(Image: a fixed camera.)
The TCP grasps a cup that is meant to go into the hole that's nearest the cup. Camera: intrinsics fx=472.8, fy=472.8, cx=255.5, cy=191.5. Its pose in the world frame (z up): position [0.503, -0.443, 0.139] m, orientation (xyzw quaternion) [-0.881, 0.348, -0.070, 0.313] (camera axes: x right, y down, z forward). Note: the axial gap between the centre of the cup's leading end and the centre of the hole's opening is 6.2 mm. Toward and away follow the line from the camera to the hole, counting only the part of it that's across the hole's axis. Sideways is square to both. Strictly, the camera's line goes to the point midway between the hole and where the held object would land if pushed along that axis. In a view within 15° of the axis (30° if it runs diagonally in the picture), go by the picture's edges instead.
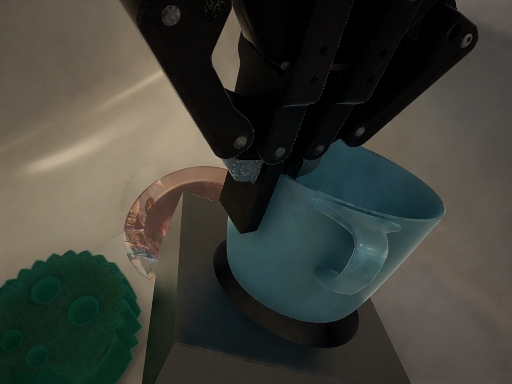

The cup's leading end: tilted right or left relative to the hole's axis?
Right

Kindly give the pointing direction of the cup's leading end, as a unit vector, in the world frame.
[-0.62, -0.09, -0.78]

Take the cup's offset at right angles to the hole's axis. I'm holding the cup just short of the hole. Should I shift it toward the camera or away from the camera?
I should shift it away from the camera.

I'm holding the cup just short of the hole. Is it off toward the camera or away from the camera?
It's off toward the camera.

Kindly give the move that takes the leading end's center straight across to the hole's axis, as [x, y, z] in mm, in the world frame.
[3.5, 1.6, -2.9]

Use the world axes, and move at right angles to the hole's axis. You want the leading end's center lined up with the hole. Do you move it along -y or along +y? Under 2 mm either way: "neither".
neither

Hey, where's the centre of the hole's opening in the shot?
[287, 284]

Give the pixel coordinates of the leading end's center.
[289, 279]

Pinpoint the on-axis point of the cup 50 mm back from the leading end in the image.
[328, 192]

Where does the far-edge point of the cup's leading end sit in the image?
[303, 254]

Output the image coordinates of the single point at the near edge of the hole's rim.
[262, 327]

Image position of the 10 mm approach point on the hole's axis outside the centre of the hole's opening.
[295, 269]

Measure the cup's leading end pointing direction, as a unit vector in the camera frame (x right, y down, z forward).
[-0.33, 0.87, 0.37]

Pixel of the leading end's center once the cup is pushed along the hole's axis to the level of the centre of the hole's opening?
[284, 288]

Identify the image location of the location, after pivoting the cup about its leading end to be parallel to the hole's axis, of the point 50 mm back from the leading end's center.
[336, 196]
